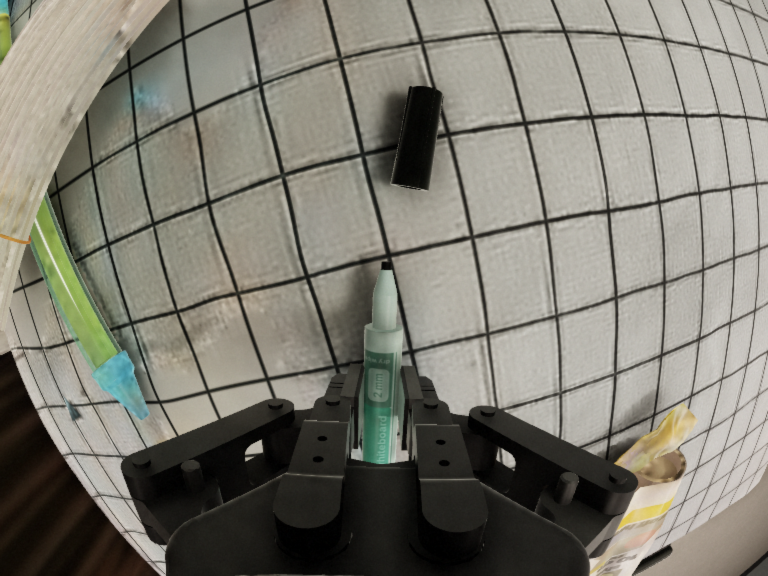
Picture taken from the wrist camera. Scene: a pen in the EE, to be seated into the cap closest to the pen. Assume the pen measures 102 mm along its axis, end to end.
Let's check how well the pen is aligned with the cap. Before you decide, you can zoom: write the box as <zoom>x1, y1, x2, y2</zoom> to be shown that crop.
<zoom>280, 140, 470, 330</zoom>
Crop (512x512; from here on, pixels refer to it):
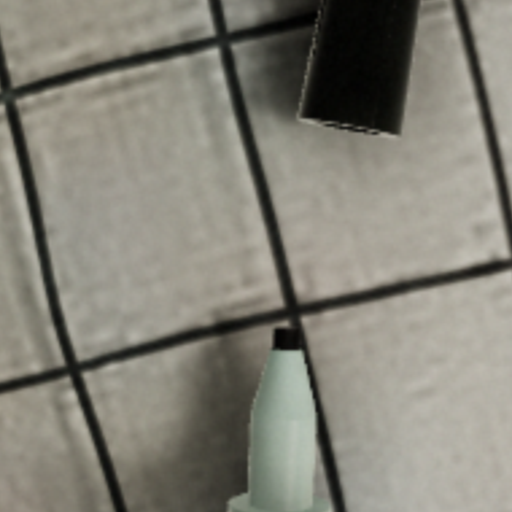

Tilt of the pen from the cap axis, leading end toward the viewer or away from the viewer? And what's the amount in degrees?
4 degrees away

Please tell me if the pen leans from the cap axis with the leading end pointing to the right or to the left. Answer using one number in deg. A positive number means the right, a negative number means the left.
-8

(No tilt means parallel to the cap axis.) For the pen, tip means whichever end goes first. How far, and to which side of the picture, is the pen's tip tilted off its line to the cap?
8° to the left

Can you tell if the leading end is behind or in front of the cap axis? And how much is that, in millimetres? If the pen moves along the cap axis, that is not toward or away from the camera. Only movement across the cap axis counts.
Unclear from this view: probably between 8 mm in front and 20 mm behind. A closer look or another angle would help.

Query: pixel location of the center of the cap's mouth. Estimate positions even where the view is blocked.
[349, 128]

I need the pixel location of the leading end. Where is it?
[286, 328]

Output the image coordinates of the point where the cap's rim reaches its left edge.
[315, 122]

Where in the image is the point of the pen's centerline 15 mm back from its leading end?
[283, 426]

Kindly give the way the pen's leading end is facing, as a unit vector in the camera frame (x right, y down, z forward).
[0.04, -0.99, -0.16]

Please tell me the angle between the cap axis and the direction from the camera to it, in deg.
87

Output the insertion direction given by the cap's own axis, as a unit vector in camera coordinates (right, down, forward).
[0.17, -0.96, -0.23]

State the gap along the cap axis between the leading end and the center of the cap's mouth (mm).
31

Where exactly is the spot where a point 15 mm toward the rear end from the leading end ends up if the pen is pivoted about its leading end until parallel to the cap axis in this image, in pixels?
[269, 423]

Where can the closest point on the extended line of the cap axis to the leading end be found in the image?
[313, 330]

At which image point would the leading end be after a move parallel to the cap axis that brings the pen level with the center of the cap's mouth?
[322, 123]
